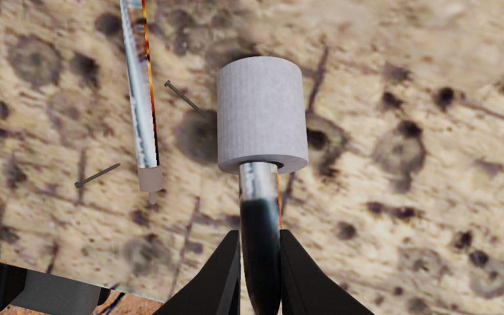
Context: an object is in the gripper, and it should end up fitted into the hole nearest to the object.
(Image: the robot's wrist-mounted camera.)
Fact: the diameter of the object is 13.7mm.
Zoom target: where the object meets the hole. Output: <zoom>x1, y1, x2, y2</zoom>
<zoom>110, 75, 350, 315</zoom>
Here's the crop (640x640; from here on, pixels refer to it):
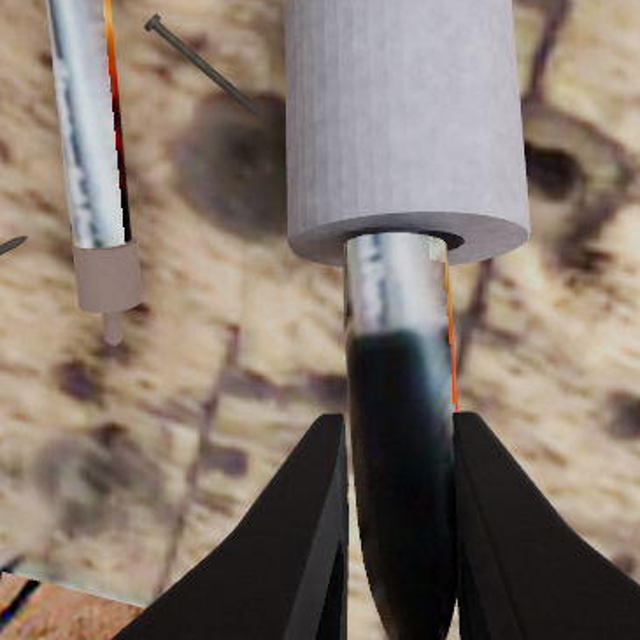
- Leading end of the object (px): (395, 243)
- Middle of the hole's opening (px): (409, 244)
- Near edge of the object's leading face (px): (394, 230)
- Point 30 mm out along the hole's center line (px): (420, 474)
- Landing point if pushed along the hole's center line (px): (394, 235)
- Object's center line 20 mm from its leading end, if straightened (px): (401, 399)
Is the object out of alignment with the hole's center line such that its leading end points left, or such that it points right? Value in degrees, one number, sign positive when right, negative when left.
0
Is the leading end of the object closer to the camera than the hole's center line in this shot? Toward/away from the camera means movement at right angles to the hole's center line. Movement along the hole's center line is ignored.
Yes
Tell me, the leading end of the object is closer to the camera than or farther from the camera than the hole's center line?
Closer
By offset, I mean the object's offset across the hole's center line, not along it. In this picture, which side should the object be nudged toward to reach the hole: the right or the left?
It should be nudged toward the right.
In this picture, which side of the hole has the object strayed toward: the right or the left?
It has strayed toward the left.
